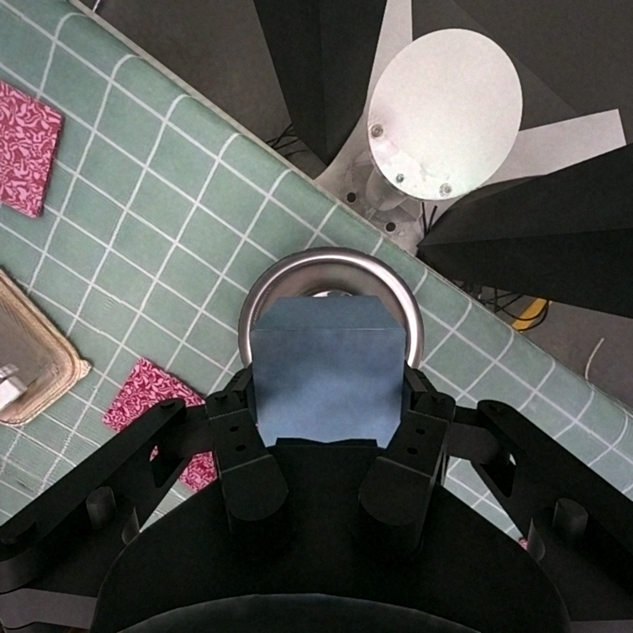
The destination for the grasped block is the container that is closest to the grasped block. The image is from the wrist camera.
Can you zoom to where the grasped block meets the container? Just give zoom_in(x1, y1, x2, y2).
zoom_in(170, 130, 500, 460)
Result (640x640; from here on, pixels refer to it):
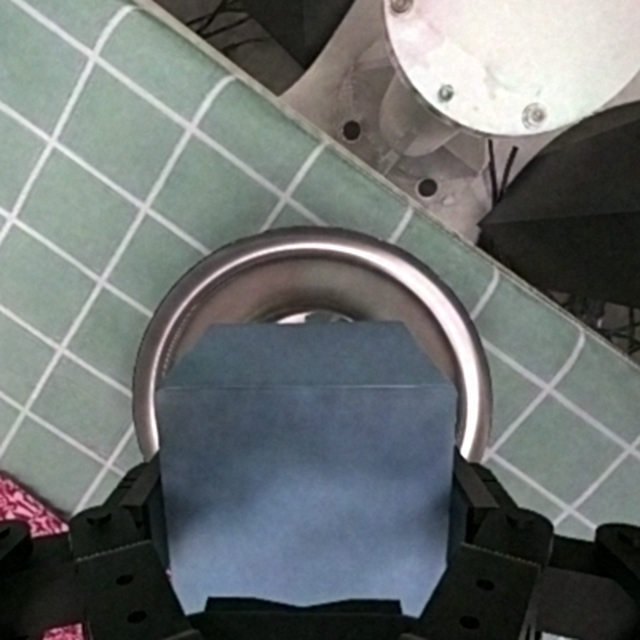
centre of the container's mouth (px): [309, 412]
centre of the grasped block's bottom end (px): [307, 417]
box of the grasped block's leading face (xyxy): [207, 319, 406, 503]
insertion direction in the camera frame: [0.06, -0.23, 0.97]
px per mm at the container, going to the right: 2.7
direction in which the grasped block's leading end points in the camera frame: [0.04, -0.28, 0.96]
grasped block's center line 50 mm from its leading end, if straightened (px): [304, 478]
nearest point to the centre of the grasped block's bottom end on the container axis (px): [309, 417]
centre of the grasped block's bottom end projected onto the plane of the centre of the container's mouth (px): [307, 412]
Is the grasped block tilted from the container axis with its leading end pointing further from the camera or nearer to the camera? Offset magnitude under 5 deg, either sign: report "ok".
ok
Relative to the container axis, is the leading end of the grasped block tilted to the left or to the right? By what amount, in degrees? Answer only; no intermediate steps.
left, 1 deg
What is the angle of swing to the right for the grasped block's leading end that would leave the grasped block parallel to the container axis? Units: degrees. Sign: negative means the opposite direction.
+1
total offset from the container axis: 0.6 mm
